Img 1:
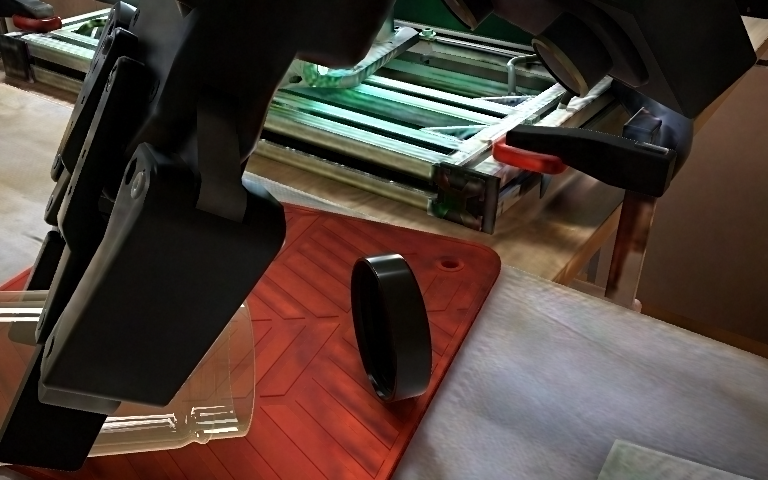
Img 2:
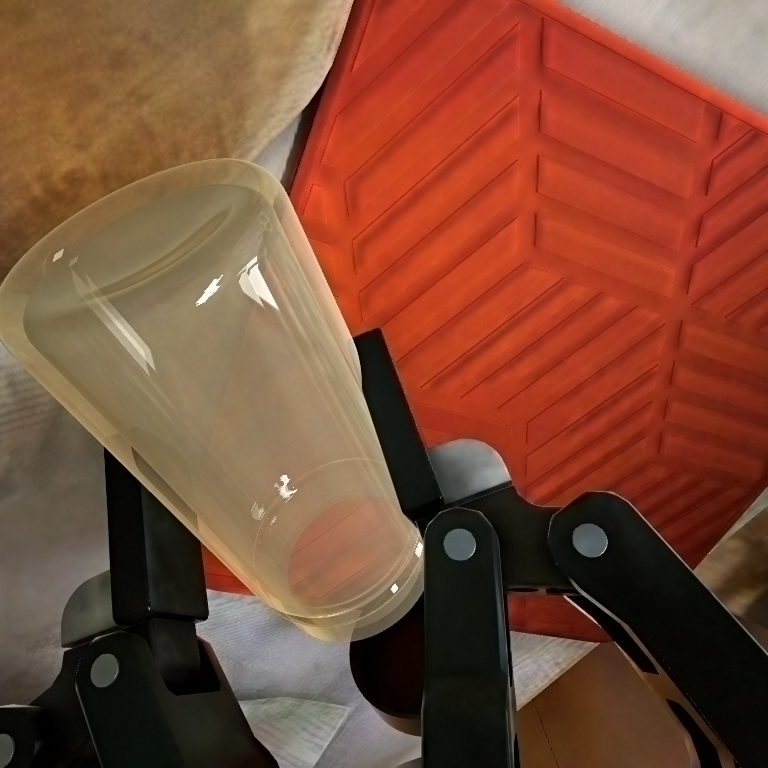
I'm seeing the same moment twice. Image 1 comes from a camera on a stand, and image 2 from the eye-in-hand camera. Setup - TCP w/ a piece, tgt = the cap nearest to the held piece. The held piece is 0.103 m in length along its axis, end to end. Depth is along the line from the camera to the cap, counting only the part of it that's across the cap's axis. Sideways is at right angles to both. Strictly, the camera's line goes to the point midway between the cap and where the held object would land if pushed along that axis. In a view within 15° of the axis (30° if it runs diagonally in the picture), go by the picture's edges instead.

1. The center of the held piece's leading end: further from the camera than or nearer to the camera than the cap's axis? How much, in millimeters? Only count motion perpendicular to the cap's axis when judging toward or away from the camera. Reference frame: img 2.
Nearer, 0.2 mm
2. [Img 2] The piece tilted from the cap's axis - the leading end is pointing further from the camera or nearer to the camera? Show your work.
Leading end at (354, 557)
50 mm back along its center line: (276, 444)
If it were straight, that would be at (274, 419)
The difference has a component of 20.1 px nearer to the camera
At about 2.42 px/mm, that's 20.1 / 2.42 = 8.3 mm
Its back end leans asin(8.3 / 50) = 10° that way, so its leading end points further from the camera
Answer: Further
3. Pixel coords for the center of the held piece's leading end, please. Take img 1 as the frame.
(240, 362)
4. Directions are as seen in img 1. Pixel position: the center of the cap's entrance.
(371, 329)
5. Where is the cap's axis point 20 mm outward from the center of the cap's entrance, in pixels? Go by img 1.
(314, 341)
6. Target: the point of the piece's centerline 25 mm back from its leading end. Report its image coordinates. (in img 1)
(157, 367)
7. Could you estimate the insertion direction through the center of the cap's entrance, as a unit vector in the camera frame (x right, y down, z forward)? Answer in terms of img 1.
[0.94, -0.15, 0.29]
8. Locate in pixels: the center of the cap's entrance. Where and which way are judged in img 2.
(422, 635)
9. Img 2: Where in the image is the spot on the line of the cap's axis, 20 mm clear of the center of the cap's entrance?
(402, 598)
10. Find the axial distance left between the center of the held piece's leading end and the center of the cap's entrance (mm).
45.2 mm
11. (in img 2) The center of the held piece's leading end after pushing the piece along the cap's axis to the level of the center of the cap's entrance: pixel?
(406, 647)
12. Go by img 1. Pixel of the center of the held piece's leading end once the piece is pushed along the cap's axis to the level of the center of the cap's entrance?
(377, 335)
